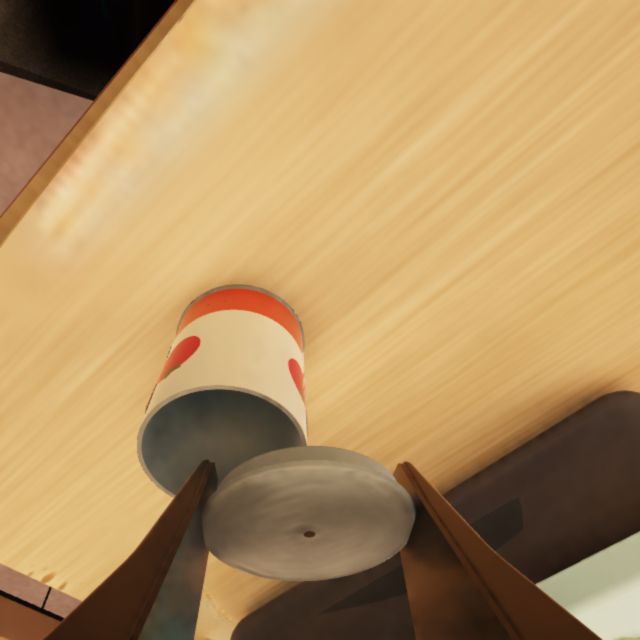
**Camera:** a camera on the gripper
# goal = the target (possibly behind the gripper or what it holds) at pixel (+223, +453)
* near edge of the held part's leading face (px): (318, 444)
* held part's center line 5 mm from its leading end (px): (308, 523)
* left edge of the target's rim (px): (140, 450)
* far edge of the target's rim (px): (222, 508)
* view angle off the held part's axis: 59°
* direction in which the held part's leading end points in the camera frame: [-0.05, -0.62, 0.79]
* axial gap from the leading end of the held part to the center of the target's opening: 21 mm
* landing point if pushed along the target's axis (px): (305, 438)
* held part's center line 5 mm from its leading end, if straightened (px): (308, 521)
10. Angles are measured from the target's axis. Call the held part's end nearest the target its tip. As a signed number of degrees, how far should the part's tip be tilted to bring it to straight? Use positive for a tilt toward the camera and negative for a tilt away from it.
-9°
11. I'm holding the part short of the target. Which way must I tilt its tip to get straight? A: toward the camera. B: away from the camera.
B
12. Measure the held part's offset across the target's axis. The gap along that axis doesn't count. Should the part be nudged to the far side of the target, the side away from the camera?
Yes
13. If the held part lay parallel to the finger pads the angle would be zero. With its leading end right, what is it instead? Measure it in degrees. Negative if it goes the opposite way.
0
